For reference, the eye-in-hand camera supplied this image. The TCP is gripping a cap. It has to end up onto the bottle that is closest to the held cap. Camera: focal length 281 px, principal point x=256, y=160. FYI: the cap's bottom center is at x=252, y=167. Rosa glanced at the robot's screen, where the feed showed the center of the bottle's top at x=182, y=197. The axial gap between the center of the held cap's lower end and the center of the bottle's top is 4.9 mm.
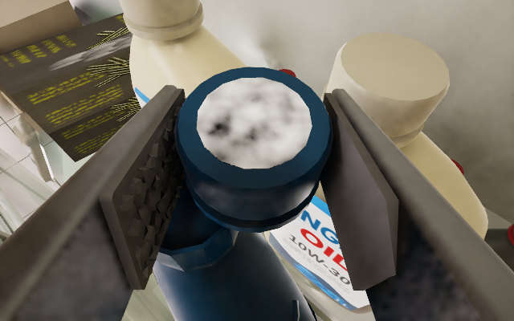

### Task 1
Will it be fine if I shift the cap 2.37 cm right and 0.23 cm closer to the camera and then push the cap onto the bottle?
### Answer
No. That move goes the wrong way. Swing the cap's upper end 3° farther from the camera, pivoting on its bottom. Move the cap 2.37 cm left and 0.23 cm closer to the camera. Then push it straight on.

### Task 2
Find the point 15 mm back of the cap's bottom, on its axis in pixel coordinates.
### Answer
x=253, y=141

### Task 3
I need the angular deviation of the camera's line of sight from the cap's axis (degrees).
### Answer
28

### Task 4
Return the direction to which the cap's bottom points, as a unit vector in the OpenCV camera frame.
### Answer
[-0.03, 0.50, 0.87]

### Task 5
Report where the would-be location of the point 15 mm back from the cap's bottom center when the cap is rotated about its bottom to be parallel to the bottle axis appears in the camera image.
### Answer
x=253, y=139

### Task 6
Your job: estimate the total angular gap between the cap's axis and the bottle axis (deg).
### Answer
3

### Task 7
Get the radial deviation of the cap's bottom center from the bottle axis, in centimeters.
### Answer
2.38
